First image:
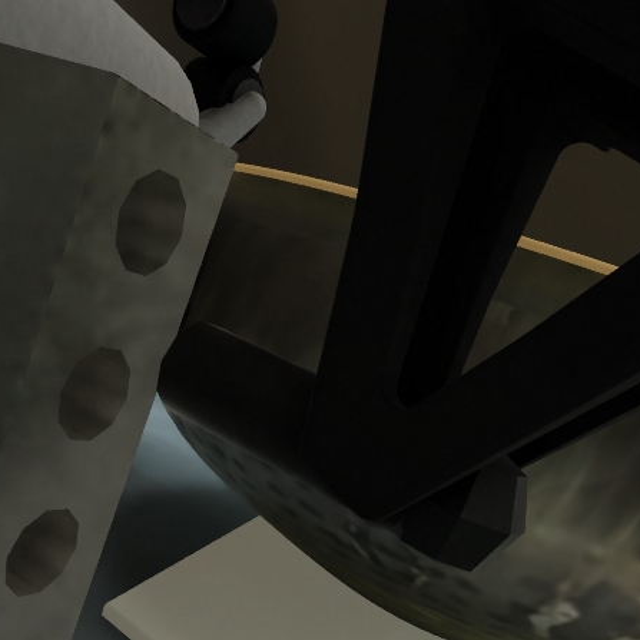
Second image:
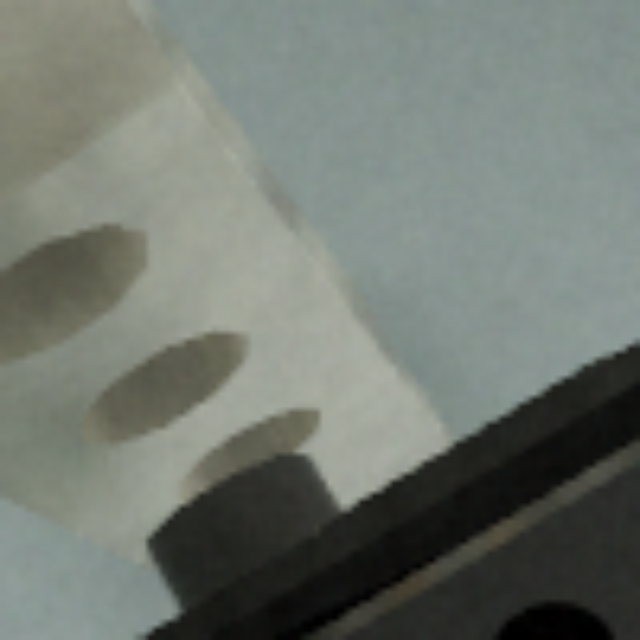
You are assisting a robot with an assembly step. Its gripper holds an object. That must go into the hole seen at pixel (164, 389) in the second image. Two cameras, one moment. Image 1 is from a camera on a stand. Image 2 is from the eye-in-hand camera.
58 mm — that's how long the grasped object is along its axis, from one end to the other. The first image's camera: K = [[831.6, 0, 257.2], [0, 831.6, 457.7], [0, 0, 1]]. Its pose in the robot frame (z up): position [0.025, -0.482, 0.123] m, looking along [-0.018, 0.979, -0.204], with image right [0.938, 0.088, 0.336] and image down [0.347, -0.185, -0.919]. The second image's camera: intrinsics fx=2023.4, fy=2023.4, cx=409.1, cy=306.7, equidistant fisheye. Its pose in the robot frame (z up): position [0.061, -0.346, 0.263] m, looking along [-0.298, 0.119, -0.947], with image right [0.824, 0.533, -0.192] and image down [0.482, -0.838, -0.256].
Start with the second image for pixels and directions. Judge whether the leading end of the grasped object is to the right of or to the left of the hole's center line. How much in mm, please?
0.5 mm left

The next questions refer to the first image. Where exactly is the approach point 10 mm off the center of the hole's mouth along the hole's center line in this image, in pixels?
(138, 416)

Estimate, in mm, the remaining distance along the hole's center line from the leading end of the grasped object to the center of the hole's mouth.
15.6 mm

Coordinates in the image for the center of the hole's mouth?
(95, 394)

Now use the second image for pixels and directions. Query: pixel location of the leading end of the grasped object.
(226, 504)

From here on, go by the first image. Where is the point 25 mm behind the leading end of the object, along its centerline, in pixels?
(314, 429)

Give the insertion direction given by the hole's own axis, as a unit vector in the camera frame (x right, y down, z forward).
[-0.81, -0.39, 0.43]

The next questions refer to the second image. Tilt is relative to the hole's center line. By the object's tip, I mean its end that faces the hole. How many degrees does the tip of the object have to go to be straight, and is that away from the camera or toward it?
3°, away from the camera

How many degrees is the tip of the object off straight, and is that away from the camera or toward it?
3°, toward the camera

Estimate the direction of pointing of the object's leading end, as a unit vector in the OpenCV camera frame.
[-0.51, -0.82, 0.28]

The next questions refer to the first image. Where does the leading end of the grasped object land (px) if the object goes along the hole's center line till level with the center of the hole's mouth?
(119, 334)

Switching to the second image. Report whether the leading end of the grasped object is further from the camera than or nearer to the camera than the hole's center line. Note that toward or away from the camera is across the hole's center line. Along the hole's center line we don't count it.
nearer

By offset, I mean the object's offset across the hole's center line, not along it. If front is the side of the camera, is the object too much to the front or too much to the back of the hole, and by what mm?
Too much to the front, 11.1 mm.

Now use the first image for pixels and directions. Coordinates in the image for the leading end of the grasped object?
(189, 366)

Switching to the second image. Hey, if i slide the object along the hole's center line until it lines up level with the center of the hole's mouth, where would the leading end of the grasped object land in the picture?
(136, 353)
